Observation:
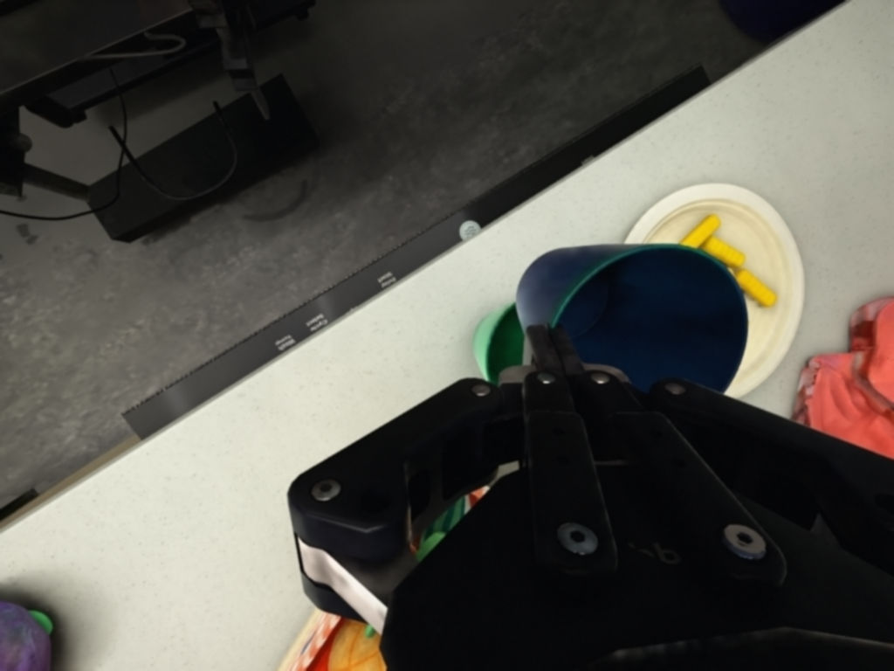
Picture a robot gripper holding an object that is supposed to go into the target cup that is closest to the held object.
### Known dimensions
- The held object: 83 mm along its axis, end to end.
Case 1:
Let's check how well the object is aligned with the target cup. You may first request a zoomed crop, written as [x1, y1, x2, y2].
[330, 160, 800, 630]
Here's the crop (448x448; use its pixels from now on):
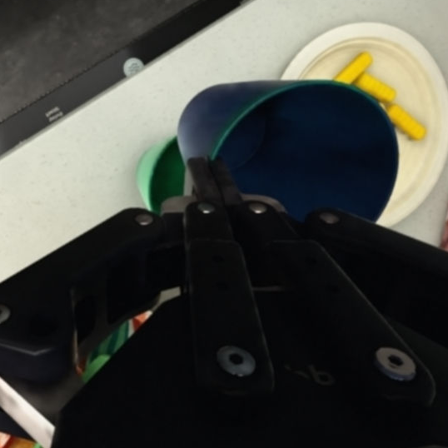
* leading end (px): (221, 129)
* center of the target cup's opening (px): (209, 188)
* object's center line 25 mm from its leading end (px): (240, 142)
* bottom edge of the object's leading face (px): (207, 172)
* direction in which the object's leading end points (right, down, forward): [-0.14, -0.33, 0.93]
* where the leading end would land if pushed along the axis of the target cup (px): (204, 128)
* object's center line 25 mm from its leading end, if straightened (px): (243, 130)
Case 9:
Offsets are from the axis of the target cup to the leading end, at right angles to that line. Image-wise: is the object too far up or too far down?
Too far up
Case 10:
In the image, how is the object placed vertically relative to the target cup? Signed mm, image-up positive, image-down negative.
+35 mm
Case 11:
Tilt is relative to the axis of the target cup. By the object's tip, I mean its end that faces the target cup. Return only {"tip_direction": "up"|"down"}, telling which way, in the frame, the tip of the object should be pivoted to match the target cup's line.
{"tip_direction": "down"}
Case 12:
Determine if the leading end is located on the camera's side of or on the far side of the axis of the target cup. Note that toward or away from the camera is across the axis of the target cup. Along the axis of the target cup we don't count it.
camera's side
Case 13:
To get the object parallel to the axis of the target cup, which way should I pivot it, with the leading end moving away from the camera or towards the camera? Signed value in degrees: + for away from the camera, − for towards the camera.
0
